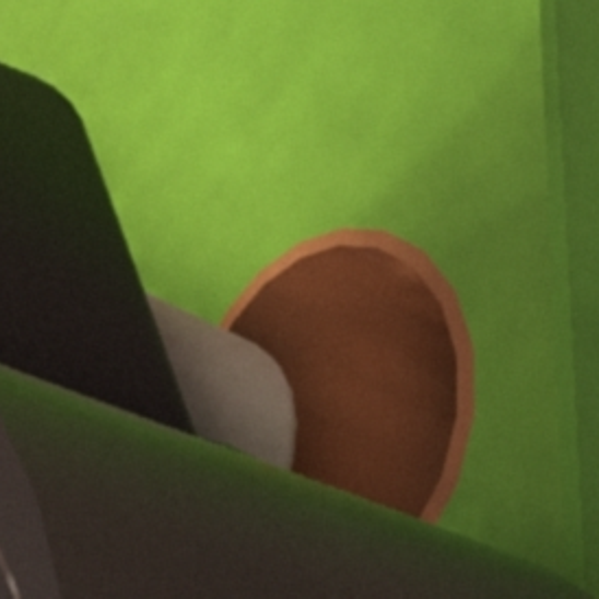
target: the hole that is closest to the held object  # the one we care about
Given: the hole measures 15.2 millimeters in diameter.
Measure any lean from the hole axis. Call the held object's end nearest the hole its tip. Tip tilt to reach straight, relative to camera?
4° away from the camera.

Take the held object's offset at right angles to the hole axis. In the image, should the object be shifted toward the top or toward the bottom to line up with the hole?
Toward the top

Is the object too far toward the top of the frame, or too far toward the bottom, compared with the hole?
Too far toward the bottom

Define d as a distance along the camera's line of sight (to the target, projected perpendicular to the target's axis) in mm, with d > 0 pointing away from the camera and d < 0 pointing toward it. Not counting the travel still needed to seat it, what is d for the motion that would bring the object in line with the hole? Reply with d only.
-0.6

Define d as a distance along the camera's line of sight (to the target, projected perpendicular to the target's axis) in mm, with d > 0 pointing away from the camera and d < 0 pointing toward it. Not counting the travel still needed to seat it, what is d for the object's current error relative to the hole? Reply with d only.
0.6

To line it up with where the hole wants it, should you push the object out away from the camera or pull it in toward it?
Pull in
